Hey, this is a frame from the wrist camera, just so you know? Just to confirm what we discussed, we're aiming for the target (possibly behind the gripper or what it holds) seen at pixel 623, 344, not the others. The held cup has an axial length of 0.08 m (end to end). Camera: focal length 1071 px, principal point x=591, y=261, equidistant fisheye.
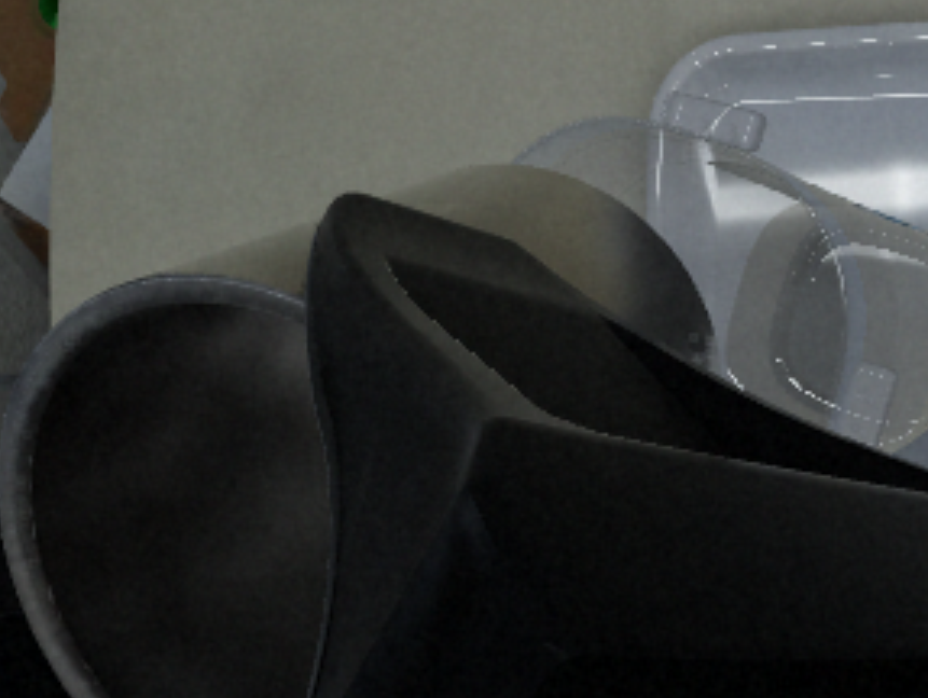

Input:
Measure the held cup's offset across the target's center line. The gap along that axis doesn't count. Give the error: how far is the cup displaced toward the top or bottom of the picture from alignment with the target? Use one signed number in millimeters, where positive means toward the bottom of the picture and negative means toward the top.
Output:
+3.5 mm
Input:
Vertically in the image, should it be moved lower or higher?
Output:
Higher
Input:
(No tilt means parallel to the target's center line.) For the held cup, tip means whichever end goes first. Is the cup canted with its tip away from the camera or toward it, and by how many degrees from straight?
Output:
Tip away from the camera, 12°
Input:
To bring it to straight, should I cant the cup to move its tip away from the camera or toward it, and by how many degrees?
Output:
Tip toward the camera, 12°
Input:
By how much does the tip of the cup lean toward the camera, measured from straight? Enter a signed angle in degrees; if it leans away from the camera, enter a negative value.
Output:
-12°
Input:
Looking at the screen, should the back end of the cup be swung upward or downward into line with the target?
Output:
upward
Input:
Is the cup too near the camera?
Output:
No
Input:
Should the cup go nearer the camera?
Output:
Yes
